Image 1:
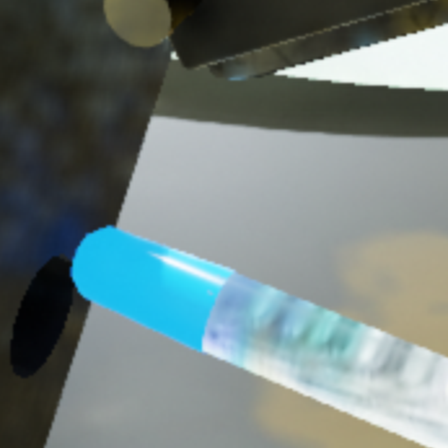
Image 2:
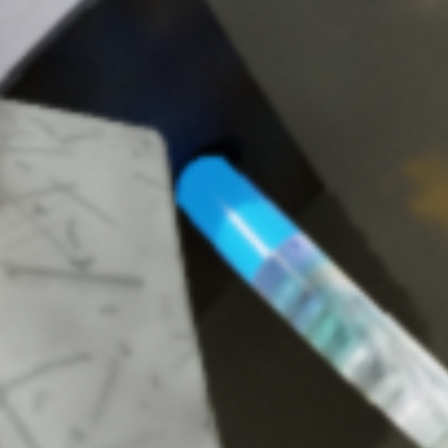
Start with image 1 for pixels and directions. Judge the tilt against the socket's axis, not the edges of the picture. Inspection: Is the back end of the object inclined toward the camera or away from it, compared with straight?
The back end is inclined 2.7° away from the camera.

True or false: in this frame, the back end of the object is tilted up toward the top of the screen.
False

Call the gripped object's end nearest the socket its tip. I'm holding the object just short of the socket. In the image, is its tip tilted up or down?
Up

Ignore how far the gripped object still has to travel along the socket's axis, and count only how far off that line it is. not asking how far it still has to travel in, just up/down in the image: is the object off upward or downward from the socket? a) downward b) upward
b
